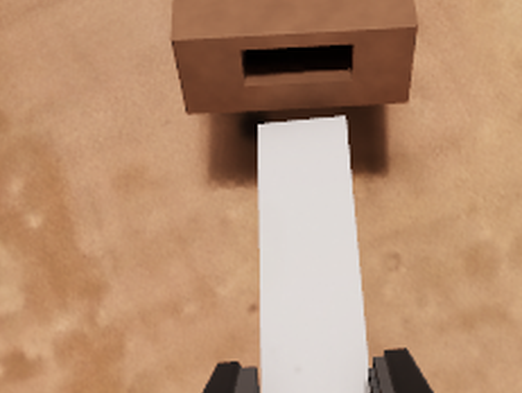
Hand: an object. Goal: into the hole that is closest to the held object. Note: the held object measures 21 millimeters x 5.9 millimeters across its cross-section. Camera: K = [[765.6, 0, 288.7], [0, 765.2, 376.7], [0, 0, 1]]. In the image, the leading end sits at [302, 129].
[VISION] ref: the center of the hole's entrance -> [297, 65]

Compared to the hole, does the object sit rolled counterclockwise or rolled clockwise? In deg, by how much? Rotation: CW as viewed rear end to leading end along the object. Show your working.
Across its leading end, its midline runs from [259, 133] to [346, 125]
Matched to the hole, that would run from [259, 131] to [346, 127]
So it's rolled about 3° counterclockwise
=> Counterclockwise, 3°

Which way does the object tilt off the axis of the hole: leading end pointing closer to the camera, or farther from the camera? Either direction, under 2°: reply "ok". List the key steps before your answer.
Leading end at [302, 129]
50 mm back along its center line: [311, 301]
If it were straight, that would be at [311, 303]
The difference has a component of 2.4 px closer to the camera
At about 2.6 px/mm, that's 2.4 / 2.6 = 0.9 mm
Its rear end leans asin(0.9 / 50) = 1° that way, so its leading end points farther from the camera
=> ok

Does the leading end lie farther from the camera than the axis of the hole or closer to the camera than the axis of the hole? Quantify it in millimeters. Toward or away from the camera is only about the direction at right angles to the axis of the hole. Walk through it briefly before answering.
Leading end at [302, 129], hole at [297, 65]
Gap along the axis ≈ 4.5 mm
Pushed straight in, it lands at [301, 116]
Its miss has a component of 50.5 px farther from the camera
Scale that way ≈ 3.37 px/mm
Offset = 50.5 / 3.37 = 15.0 mm
=> Farther, 15.0 mm
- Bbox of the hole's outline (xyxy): [240, 44, 353, 86]
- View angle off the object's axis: 43°
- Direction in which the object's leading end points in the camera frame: [-0.03, -0.88, 0.48]
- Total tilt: 1°
